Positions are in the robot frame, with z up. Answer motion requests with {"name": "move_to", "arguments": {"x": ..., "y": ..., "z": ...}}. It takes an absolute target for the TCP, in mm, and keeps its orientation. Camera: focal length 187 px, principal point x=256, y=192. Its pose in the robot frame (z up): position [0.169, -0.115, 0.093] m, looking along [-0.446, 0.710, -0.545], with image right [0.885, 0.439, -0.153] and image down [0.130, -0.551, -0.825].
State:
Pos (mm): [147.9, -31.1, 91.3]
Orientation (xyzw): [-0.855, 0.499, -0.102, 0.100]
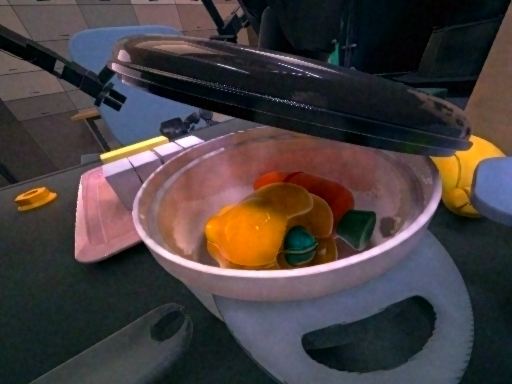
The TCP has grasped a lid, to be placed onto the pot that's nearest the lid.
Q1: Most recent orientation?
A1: [-0.855, 0.499, -0.102, 0.100]
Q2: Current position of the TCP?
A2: [147.9, -31.1, 91.3]
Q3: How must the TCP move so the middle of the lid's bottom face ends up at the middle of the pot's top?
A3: {"name": "move_to", "arguments": {"x": 142.6, "y": -38.0, "z": 71.5}}
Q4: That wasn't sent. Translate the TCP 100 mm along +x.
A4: {"name": "move_to", "arguments": {"x": 247.9, "y": -31.1, "z": 91.3}}
